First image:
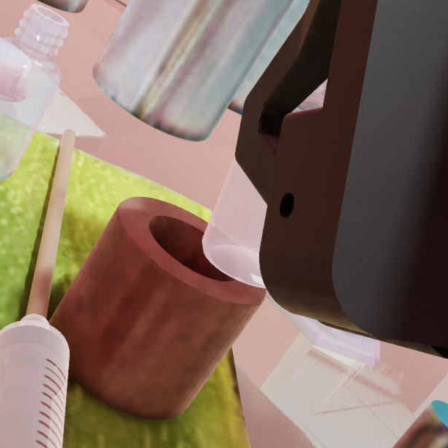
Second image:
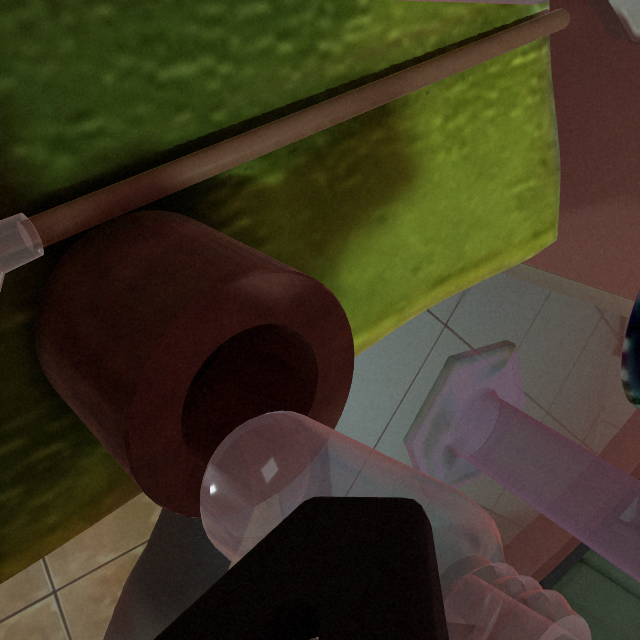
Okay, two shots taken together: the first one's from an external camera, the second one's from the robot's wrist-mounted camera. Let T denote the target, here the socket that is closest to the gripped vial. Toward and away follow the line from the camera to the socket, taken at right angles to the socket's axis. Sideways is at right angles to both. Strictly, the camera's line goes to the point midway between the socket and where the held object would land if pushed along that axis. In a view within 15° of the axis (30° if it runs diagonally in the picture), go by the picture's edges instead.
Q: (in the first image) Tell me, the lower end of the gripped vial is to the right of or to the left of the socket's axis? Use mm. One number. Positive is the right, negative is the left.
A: 12
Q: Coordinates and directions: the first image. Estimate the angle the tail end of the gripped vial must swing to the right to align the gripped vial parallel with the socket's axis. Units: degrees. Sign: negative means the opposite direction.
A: 10.7
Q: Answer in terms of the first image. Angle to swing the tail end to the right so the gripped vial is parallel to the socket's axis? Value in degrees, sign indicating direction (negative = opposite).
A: 10.7
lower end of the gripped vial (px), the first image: [246, 264]
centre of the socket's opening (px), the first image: [194, 247]
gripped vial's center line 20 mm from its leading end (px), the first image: [278, 189]
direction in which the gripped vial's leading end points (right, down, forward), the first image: [-0.32, 0.87, 0.38]
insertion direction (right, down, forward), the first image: [-0.50, 0.79, 0.36]
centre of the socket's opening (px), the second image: [254, 400]
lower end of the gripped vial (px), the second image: [262, 480]
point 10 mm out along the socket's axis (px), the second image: [294, 430]
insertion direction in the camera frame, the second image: [-0.62, -0.35, 0.70]
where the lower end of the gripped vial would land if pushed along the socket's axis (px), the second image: [249, 469]
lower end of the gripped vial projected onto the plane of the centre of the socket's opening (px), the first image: [238, 276]
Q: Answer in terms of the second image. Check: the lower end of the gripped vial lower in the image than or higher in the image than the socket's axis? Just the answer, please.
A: lower
